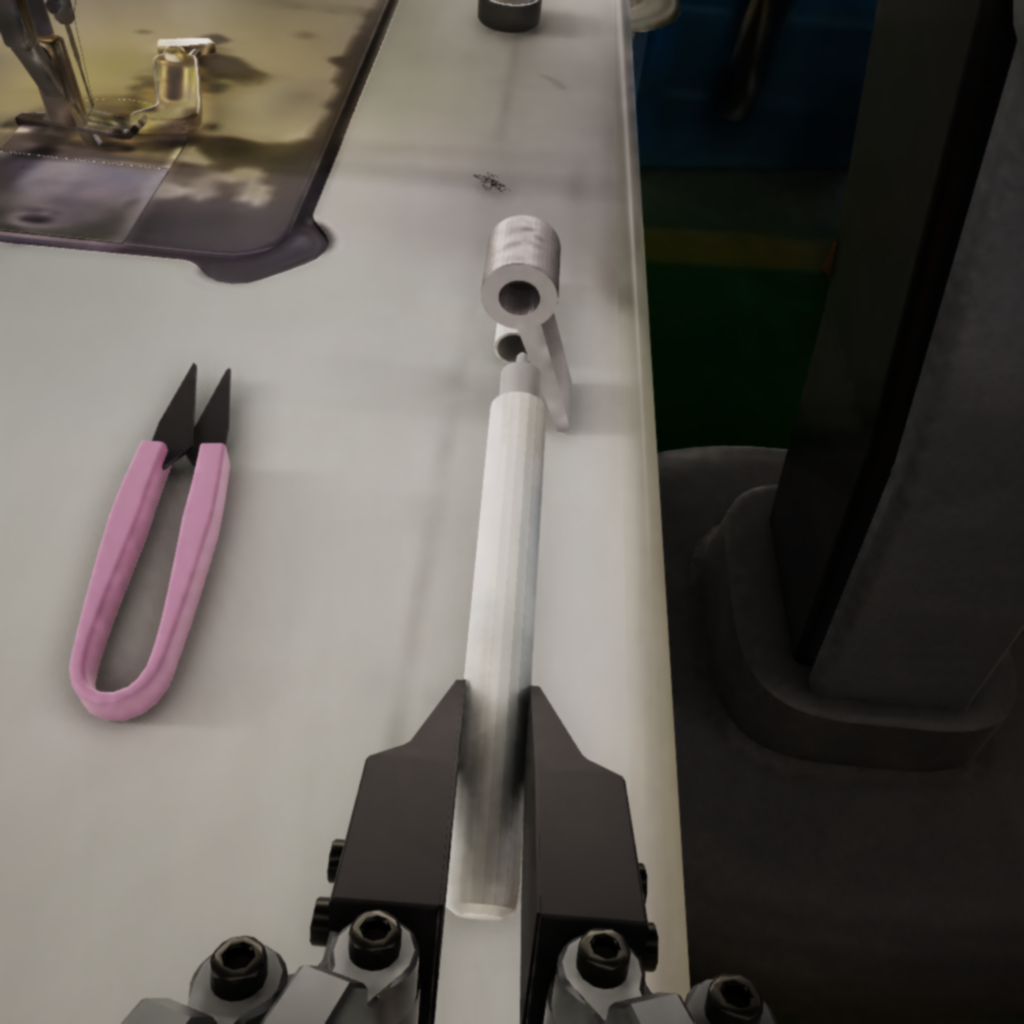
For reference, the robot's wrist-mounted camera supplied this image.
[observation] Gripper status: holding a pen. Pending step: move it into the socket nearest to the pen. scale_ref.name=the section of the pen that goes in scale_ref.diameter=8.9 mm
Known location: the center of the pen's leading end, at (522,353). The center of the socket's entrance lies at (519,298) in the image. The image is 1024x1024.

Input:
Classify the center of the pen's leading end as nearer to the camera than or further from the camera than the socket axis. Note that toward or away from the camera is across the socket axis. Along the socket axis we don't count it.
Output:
Nearer
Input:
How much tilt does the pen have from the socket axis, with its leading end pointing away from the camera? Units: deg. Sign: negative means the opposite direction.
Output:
-8.6
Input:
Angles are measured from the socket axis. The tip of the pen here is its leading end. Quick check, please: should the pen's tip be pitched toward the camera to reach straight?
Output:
No
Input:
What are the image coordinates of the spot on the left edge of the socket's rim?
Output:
(498,296)
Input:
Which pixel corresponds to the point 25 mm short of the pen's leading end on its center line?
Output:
(515,443)
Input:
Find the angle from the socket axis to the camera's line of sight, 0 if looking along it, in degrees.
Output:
35.9°
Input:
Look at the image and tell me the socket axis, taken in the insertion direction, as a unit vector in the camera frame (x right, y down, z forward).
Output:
[0.06, -0.76, 0.65]
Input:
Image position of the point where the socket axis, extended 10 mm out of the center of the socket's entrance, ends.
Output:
(516,323)
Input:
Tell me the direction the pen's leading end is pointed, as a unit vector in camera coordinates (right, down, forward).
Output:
[0.06, -0.85, 0.52]
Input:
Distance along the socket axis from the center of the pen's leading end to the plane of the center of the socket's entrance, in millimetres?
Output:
23.6 mm
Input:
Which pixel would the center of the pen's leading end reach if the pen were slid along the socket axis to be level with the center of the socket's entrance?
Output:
(527,291)
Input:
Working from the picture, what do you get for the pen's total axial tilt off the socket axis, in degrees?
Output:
8.7°
